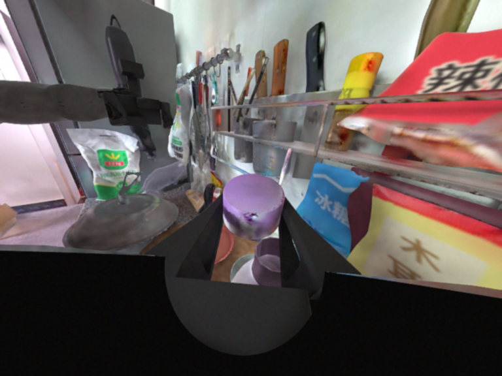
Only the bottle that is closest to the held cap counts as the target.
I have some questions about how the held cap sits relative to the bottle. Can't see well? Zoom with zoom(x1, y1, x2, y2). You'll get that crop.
zoom(170, 150, 320, 300)
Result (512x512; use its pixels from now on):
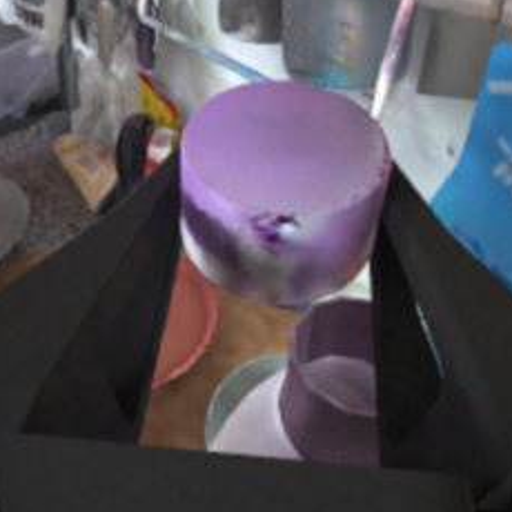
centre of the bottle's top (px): (362, 349)
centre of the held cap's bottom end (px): (278, 219)
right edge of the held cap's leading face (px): (374, 239)
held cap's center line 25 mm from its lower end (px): (286, 145)
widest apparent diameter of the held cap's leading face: 193 px
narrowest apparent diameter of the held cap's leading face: 150 px
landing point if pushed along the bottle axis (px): (266, 336)
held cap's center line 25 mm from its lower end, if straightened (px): (287, 130)
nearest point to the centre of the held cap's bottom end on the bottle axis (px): (387, 232)

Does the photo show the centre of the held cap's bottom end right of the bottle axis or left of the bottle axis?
left

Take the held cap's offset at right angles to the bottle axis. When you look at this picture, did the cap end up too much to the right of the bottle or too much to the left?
left

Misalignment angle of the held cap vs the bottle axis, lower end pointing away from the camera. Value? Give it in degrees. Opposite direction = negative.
15

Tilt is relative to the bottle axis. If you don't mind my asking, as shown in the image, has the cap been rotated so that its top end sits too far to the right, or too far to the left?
Its top end sits 2° too far to the right.

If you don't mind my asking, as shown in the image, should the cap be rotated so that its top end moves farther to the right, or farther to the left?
Its top end should move 2° farther to the left.
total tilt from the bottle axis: 15°
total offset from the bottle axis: 28 mm
